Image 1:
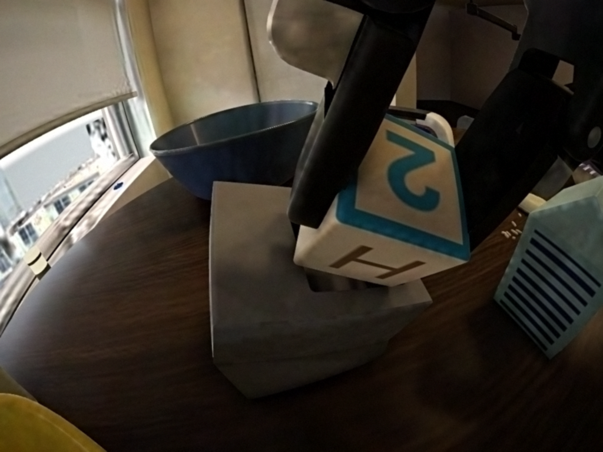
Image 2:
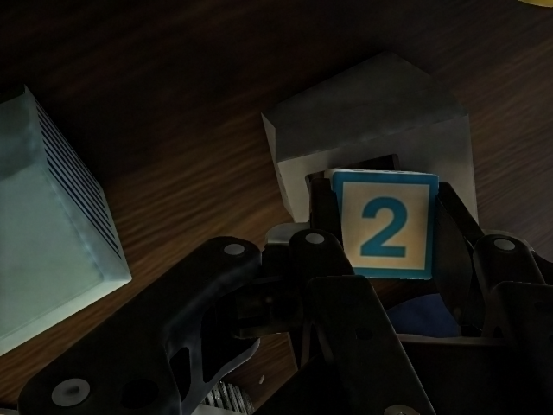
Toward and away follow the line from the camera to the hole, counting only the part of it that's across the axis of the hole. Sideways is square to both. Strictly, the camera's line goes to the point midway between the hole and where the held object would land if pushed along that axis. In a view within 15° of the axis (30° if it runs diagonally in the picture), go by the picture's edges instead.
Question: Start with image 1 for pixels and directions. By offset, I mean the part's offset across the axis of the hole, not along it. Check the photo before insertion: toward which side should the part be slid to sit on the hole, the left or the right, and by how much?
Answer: The right, 1.1 mm

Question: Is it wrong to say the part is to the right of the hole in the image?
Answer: Yes

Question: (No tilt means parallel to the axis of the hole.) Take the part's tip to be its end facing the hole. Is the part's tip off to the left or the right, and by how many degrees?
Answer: The left, 12°

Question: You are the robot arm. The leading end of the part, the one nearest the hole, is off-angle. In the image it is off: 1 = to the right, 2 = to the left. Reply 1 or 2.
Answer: 2

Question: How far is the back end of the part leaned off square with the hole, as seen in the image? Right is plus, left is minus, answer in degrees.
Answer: 12°

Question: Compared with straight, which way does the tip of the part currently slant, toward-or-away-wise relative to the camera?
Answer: Away from the camera

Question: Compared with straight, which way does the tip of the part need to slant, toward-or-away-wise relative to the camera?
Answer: Toward the camera

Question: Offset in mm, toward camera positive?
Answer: 1.1 mm

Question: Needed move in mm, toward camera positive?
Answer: -1.1 mm

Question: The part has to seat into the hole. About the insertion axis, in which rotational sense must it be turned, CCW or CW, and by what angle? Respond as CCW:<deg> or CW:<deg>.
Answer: CCW:17

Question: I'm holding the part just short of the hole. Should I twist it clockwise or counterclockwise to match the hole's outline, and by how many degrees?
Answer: Counterclockwise, 17 degrees.

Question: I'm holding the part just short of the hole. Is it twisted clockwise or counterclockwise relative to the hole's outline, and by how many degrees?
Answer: Clockwise, 17 degrees.
